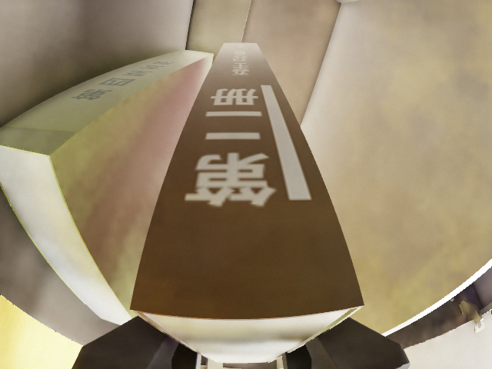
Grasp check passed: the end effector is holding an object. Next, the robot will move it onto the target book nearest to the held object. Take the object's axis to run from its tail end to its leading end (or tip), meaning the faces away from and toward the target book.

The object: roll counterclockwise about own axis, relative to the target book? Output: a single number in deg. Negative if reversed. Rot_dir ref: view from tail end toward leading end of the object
6
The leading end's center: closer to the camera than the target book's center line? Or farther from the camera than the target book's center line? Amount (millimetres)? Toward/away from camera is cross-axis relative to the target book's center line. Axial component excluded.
Unclear from this view: somewhere between 38.0 mm closer and 19.0 mm closer. I'd look again from closer, or from another side.
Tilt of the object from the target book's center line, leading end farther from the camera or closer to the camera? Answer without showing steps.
Farther
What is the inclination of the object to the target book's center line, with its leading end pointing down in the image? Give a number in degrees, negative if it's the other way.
11
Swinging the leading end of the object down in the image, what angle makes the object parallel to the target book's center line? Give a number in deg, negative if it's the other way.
-11
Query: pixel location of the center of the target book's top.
[177, 158]
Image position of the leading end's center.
[215, 168]
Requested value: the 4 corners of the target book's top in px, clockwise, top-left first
[50, 154], [214, 52], [198, 159], [143, 338]
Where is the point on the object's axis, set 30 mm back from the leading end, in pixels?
[253, 168]
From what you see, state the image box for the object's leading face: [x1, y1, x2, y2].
[121, 42, 226, 363]
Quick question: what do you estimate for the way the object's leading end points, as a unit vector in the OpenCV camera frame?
[-1.00, 0.01, -0.03]
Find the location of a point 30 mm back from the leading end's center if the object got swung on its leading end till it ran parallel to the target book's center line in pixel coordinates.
[252, 175]
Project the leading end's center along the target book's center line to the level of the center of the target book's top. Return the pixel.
[171, 160]
